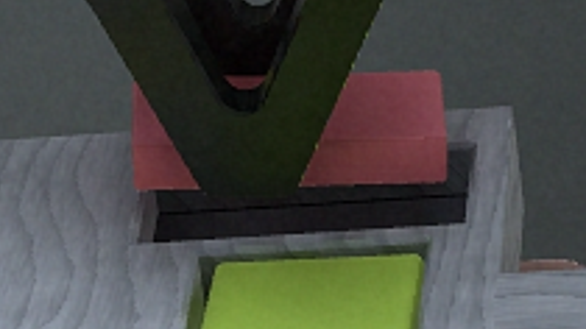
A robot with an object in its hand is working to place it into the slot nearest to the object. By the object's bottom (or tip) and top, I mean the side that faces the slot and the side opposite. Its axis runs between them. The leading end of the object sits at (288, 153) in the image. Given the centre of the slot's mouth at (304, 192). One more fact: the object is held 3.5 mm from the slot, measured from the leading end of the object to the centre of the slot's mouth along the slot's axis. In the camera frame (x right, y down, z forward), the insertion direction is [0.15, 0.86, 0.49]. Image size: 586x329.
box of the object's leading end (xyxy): [133, 115, 447, 192]
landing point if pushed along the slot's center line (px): (291, 175)
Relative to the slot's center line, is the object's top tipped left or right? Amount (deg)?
right, 6°
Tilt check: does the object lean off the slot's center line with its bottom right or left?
left
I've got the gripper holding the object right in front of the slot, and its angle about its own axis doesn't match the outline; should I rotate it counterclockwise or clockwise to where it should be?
Rotate it 6° clockwise.
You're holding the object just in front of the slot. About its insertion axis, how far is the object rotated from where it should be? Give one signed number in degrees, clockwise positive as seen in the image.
-6°
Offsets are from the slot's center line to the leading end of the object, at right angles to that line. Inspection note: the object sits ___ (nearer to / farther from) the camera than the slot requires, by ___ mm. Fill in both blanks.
Farther from, 5.2 mm
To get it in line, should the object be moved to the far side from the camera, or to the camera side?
To the camera side, 5.2 mm.
